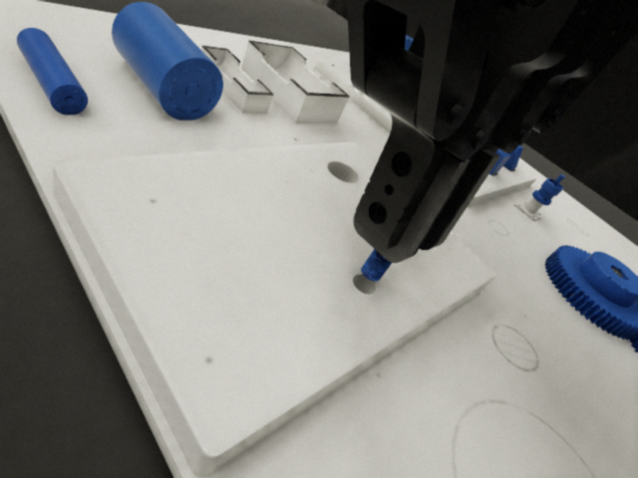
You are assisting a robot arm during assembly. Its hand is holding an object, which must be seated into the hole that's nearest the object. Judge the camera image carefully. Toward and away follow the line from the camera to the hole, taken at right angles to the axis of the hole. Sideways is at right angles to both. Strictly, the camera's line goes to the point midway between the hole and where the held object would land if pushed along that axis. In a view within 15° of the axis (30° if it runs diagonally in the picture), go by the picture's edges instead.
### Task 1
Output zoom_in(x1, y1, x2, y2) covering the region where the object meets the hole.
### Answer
zoom_in(330, 230, 430, 330)
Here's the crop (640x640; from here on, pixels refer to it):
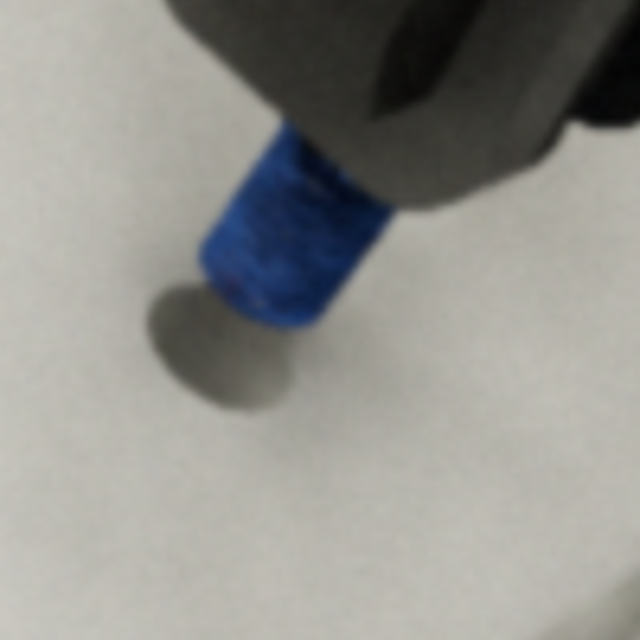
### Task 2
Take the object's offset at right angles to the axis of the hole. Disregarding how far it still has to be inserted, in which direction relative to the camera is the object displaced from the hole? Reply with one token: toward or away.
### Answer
away
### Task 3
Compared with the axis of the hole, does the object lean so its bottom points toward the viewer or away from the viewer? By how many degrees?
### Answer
0°
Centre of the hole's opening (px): (222, 346)
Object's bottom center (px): (261, 279)
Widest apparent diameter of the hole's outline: 162 px
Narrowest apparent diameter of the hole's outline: 101 px
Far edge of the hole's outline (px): (251, 305)
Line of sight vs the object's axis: 52°
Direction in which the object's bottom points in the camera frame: [-0.37, 0.70, 0.61]
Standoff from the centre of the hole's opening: 3 mm
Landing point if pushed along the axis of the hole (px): (240, 309)
